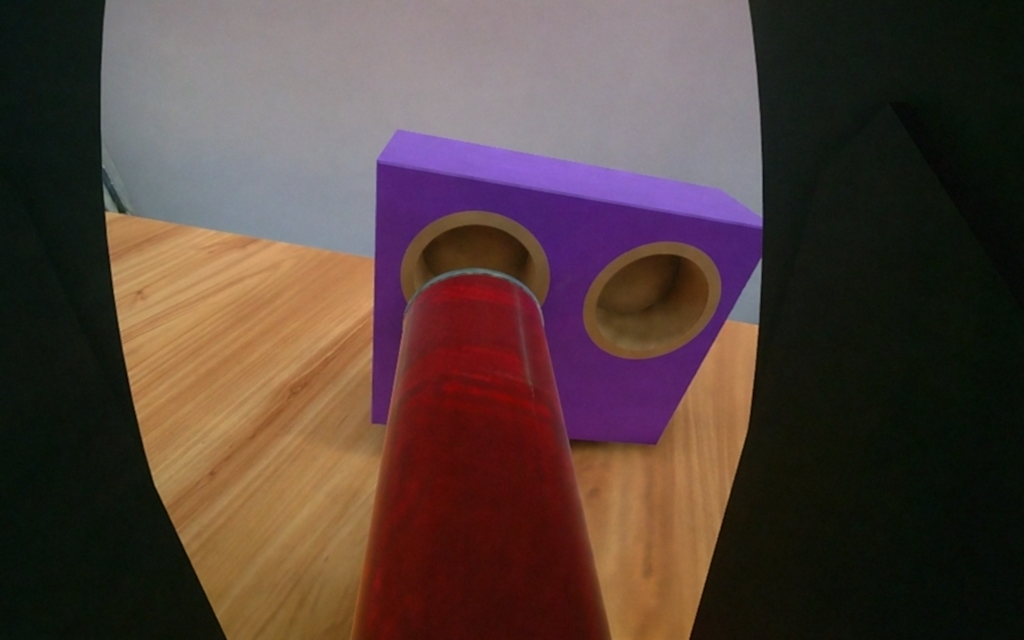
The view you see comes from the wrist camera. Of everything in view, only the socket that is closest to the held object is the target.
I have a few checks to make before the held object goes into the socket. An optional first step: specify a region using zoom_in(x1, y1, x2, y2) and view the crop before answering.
zoom_in(140, 20, 760, 640)
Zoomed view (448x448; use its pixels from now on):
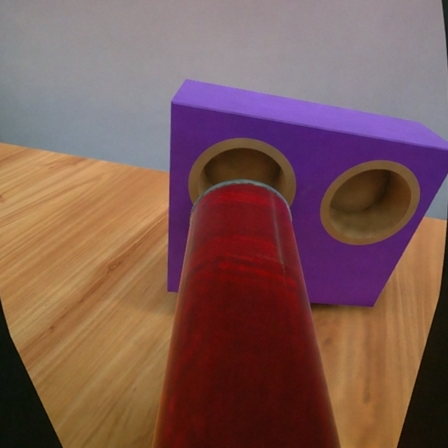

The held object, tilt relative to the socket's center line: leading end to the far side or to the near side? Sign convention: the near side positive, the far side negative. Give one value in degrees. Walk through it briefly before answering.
If it were straight, the held object would be seen about 35° from end-on
It's seen about 39° from end-on
Its back end leans 39 - 35 = 4° to the far side, so its leading end points to the near side
=> 4

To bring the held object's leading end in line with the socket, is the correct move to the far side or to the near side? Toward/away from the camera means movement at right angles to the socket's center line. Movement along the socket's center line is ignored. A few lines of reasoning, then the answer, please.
Leading end at [241, 221], socket at [242, 189]
Gap along the axis ≈ 24.5 mm
Pushed straight in, it lands at [241, 191]
Its miss has a component of 1.6 px to the far side
Scale that way ≈ 1.86 px/mm
Offset = 1.6 / 1.86 = 0.9 mm
=> near side

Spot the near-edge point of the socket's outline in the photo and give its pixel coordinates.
[242, 147]

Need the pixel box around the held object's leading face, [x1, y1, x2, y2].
[190, 178, 290, 256]

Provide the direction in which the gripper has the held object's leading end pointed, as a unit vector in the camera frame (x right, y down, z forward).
[-0.08, -0.62, 0.78]

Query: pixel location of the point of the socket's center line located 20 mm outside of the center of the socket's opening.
[243, 213]

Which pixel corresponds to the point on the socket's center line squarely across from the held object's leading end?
[243, 219]

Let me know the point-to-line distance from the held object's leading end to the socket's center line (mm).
1.1 mm
